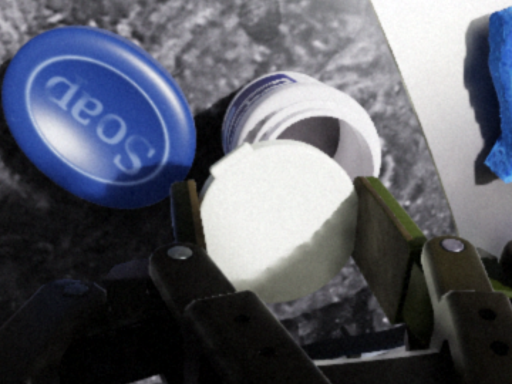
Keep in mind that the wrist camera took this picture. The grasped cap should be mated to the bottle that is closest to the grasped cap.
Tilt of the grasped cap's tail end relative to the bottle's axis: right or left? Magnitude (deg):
2° right

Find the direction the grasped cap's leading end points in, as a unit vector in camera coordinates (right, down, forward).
[-0.03, -0.25, 0.97]

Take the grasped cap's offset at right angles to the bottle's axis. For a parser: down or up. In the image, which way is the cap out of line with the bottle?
down

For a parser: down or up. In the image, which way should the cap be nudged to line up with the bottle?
up

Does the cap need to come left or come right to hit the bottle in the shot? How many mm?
Right, 16.3 mm

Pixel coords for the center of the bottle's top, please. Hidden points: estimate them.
(319, 172)

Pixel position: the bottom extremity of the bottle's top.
(315, 232)

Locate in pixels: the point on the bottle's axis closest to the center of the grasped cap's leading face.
(336, 190)

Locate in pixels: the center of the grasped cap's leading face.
(275, 218)

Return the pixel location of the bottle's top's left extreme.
(257, 172)

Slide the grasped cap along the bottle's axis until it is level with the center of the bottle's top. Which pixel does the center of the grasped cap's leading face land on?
(264, 197)
